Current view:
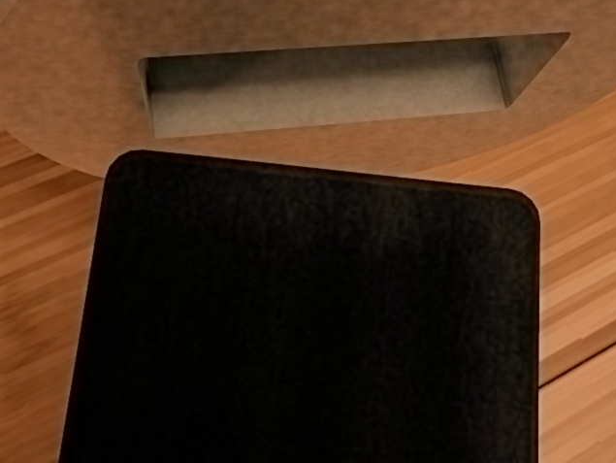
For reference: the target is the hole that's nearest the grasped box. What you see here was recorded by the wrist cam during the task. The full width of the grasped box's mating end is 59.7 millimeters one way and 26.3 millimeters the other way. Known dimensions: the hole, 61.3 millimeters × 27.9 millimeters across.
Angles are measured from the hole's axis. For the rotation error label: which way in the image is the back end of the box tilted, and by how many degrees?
Left, 13°
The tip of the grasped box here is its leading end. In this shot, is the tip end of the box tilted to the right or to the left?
It's tilted to the right.
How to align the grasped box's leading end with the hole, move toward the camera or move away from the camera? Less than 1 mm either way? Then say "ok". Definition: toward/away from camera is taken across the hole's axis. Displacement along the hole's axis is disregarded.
toward
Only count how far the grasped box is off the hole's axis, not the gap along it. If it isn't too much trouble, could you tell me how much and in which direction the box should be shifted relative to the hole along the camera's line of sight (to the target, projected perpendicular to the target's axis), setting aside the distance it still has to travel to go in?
4 mm toward the camera
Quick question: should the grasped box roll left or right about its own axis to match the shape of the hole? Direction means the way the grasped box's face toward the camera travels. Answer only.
right
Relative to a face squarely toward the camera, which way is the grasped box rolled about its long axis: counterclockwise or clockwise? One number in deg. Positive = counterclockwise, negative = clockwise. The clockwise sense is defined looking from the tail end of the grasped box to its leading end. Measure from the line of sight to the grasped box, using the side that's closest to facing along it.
-2
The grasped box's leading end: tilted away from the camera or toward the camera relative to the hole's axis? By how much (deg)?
1 deg toward
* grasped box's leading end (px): (323, 187)
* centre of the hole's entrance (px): (352, 88)
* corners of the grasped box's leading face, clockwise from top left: (116, 142), (530, 182), (484, 222), (148, 192)
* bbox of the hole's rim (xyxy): [135, 31, 574, 139]
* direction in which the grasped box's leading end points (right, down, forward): [0.07, -0.96, 0.27]
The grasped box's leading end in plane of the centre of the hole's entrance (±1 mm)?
no
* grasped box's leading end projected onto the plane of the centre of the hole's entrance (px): (311, 106)
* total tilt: 13 deg
